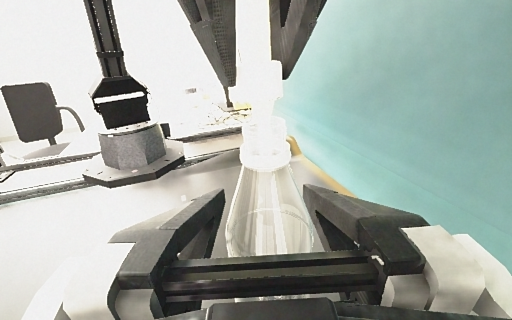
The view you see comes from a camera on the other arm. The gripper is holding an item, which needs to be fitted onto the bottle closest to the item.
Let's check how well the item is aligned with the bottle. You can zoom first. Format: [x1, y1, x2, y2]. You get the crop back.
[200, 40, 310, 150]
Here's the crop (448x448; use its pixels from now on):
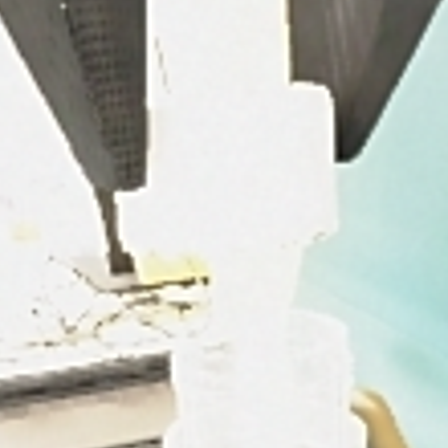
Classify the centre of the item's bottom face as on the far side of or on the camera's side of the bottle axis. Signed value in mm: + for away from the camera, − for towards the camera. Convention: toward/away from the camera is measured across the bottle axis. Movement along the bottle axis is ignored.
2.7
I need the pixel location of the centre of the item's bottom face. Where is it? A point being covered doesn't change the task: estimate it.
(229, 235)
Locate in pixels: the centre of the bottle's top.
(260, 333)
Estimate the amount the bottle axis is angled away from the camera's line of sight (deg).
73°
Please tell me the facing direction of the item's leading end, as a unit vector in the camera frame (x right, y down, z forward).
[0.08, 0.90, 0.43]
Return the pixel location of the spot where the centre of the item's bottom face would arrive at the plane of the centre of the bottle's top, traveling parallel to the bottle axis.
(234, 329)
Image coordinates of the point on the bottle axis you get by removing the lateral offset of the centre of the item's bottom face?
(256, 237)
